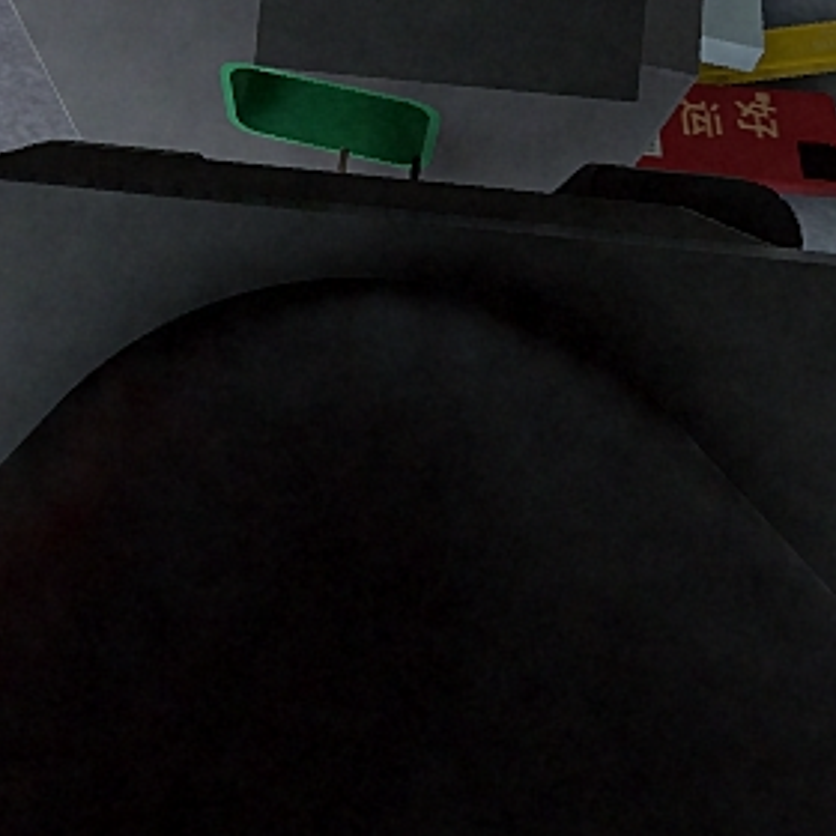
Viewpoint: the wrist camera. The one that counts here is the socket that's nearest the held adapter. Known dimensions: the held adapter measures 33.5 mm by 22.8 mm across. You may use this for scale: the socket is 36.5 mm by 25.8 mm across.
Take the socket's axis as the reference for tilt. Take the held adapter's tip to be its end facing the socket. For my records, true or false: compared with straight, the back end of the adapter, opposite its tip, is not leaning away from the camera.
False

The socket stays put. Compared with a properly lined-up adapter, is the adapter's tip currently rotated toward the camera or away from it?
The tip is rotated 5.5° toward the camera.

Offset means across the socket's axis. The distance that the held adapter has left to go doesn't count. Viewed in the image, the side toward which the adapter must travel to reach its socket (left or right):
Left

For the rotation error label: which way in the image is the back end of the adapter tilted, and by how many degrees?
Right, 7.0°

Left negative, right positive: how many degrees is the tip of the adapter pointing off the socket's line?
-7.0°
